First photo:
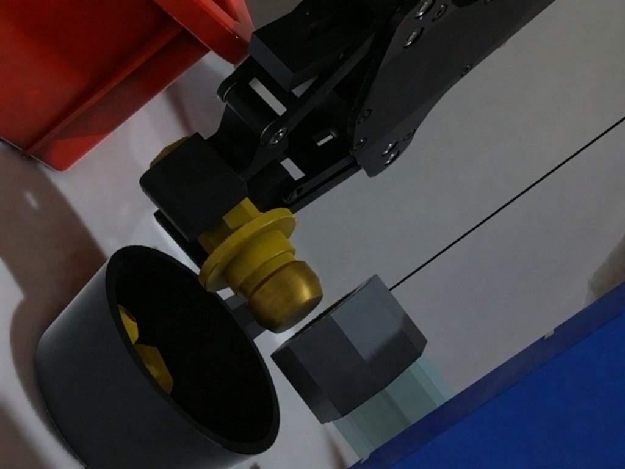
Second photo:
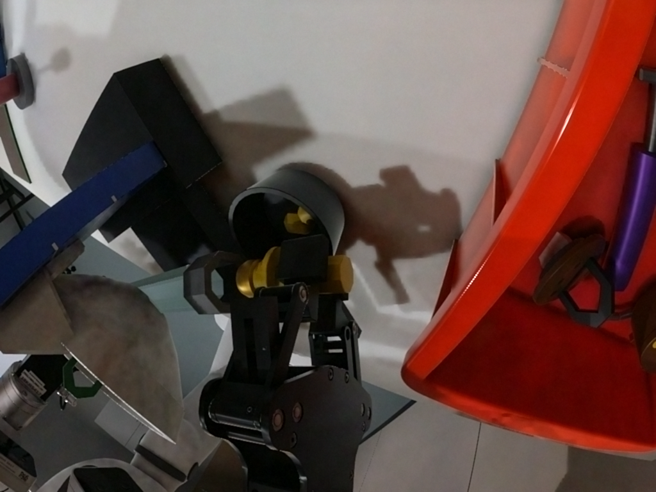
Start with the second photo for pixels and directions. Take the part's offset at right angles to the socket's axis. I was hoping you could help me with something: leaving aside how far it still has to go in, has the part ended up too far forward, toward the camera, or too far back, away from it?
back
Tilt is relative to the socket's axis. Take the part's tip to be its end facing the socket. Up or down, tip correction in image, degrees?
Down 6°
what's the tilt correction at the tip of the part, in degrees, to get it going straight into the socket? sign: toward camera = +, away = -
-12°
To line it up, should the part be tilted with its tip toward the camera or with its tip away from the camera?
Tilt it 12° with its tip away from the camera.
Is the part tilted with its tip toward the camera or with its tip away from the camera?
It's tilted 12° with its tip toward the camera.
